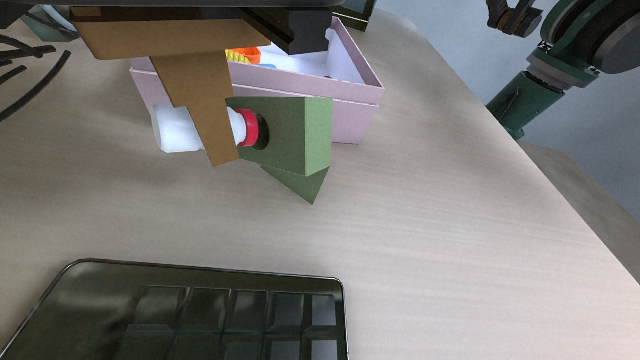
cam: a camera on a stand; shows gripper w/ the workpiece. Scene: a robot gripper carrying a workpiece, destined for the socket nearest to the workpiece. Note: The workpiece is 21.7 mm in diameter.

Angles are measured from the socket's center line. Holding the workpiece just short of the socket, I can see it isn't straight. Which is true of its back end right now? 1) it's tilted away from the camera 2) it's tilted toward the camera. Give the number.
1
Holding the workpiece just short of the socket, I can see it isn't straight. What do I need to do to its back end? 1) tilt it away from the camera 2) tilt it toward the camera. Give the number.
2
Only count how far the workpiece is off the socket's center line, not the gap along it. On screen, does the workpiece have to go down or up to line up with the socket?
Down
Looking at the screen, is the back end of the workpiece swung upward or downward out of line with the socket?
upward
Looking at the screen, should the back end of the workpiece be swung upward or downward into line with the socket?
downward
